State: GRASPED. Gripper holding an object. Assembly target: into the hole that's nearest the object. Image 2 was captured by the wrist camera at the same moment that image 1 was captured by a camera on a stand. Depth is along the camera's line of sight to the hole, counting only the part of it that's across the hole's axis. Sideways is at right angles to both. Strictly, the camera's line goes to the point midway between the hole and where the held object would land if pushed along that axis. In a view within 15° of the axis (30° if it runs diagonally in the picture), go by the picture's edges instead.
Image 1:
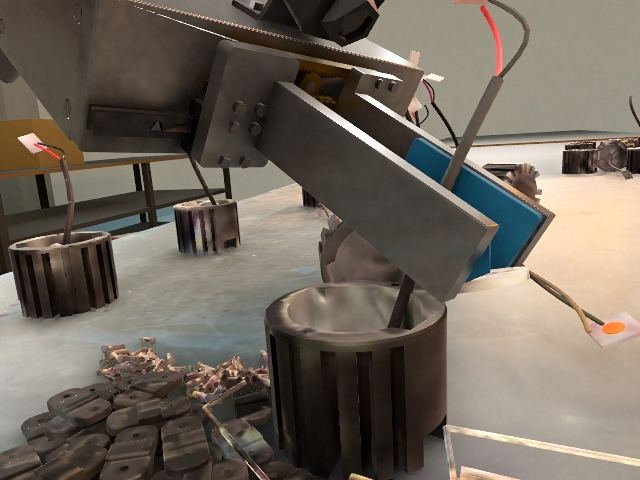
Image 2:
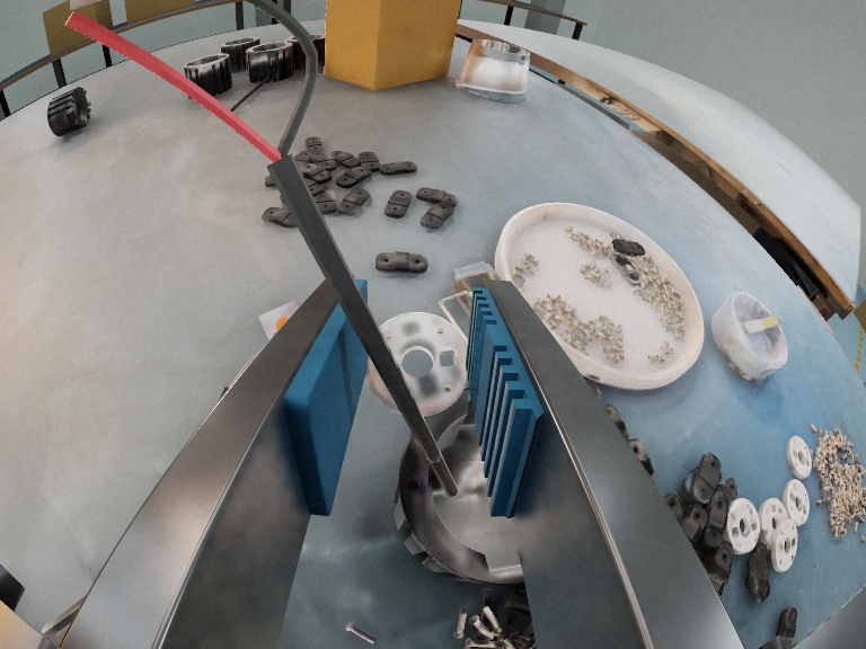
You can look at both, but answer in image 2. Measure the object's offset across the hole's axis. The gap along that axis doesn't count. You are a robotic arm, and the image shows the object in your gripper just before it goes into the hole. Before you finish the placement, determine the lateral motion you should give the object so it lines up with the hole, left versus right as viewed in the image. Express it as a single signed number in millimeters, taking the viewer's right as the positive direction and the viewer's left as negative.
+32.1 mm
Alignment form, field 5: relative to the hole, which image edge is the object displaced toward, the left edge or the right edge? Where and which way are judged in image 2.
Left edge
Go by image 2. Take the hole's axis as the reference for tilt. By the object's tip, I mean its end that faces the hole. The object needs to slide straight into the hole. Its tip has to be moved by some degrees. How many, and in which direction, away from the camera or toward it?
15 degrees, toward the camera.
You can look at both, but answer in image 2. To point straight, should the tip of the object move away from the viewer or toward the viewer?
toward
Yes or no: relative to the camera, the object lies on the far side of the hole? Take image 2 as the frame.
Yes
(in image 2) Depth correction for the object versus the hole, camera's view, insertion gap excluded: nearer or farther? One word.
nearer
